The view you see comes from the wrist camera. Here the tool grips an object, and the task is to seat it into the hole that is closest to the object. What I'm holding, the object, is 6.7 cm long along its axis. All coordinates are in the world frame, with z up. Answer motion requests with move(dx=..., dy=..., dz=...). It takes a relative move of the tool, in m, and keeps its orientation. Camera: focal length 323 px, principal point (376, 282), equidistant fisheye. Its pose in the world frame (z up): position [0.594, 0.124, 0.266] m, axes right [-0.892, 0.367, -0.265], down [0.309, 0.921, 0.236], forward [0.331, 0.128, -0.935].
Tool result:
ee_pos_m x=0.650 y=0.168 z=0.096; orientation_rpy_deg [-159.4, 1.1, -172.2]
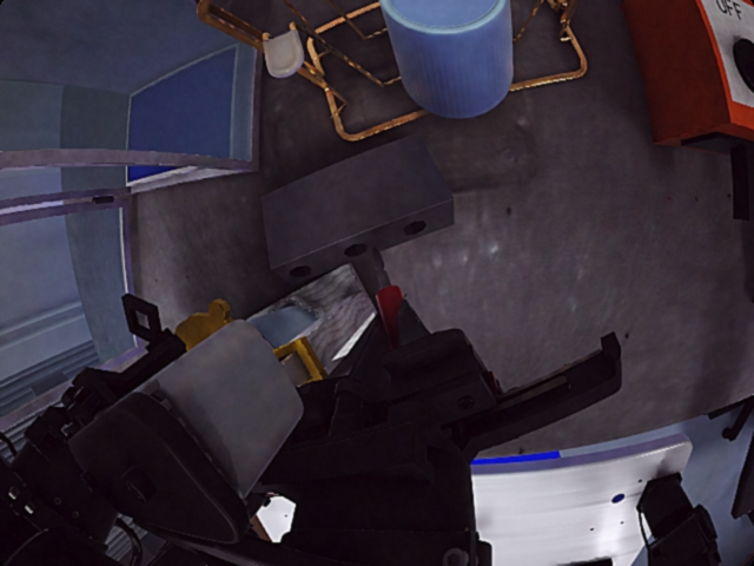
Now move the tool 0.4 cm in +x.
move(dx=0.004, dy=0.000, dz=0.000)
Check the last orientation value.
[-159.4, 1.1, -172.2]
